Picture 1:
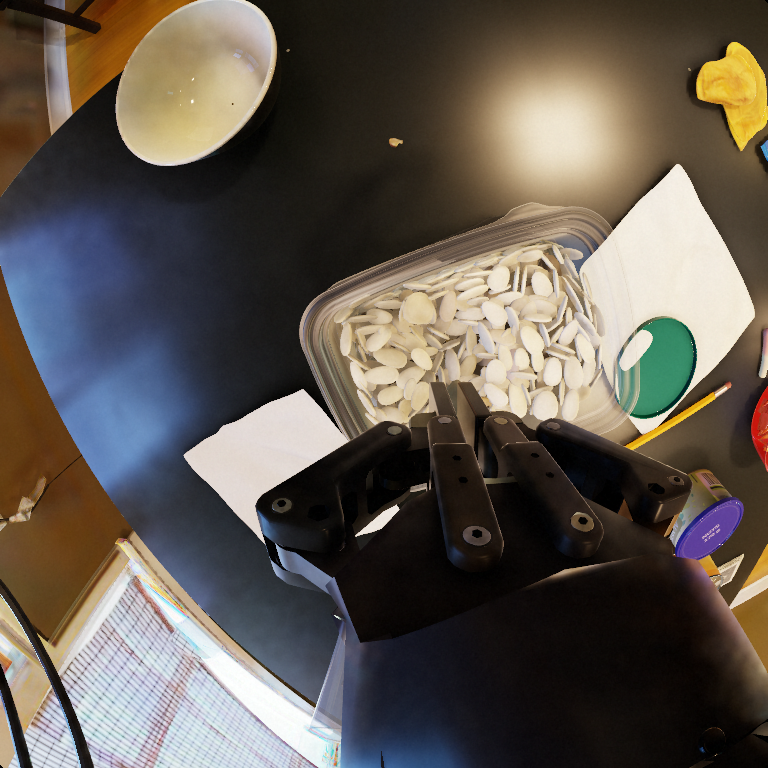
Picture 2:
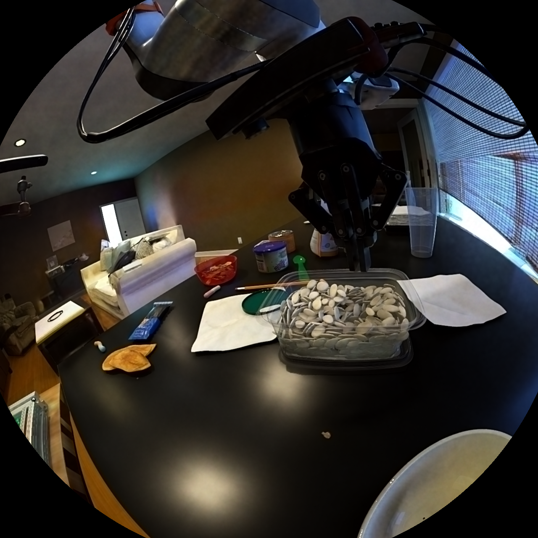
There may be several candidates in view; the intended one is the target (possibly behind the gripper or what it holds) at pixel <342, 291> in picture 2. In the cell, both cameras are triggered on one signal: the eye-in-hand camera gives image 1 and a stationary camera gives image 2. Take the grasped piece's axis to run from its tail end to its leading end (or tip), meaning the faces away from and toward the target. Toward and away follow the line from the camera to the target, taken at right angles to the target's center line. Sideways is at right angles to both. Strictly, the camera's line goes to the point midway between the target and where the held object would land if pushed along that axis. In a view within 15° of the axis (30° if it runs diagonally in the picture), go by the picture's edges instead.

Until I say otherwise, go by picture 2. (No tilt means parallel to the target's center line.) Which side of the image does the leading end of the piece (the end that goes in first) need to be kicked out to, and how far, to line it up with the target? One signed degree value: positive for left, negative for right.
14°
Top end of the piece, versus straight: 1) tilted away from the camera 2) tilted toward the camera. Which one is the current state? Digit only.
2
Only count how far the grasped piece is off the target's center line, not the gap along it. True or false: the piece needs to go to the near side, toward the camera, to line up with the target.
False
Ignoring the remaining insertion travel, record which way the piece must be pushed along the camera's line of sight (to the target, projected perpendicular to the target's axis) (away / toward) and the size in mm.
Away, 5.2 mm
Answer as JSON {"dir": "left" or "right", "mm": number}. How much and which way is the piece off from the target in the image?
{"dir": "right", "mm": 20.1}
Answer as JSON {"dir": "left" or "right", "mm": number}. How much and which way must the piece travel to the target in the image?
{"dir": "left", "mm": 20.1}
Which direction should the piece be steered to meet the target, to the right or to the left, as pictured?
It should be steered to the left.
